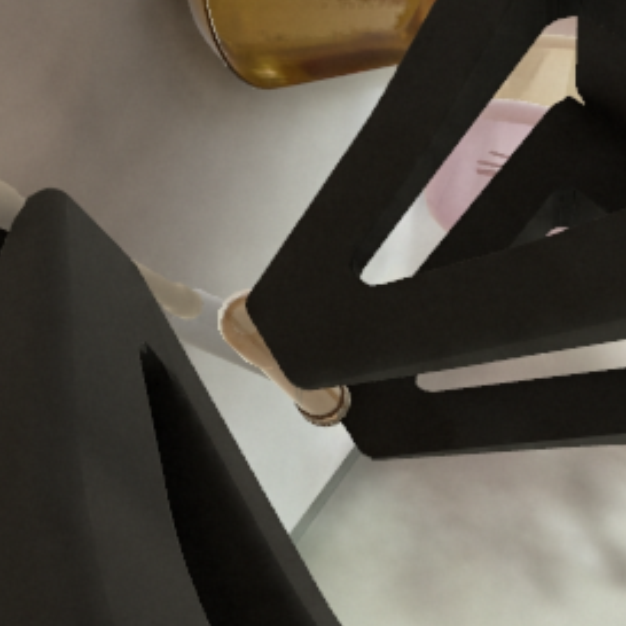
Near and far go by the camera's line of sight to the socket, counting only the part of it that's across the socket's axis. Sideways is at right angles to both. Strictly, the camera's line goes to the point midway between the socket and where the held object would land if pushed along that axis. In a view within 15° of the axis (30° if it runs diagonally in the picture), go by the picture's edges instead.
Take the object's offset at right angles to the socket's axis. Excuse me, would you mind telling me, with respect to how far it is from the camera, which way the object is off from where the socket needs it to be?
Too far from the camera
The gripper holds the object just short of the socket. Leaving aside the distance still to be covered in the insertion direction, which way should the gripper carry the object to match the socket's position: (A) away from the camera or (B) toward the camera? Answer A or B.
B
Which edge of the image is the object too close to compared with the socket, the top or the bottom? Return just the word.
bottom
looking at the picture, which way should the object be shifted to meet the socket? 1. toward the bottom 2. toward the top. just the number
2
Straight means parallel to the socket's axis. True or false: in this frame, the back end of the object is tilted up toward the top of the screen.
False
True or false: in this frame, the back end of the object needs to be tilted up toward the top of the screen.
True
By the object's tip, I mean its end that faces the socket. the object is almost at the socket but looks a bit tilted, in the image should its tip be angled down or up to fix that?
its tip should be angled down.
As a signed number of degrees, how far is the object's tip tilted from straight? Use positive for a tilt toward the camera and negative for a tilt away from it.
-13°
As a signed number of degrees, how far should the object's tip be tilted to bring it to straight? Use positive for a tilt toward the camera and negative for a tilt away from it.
+13°
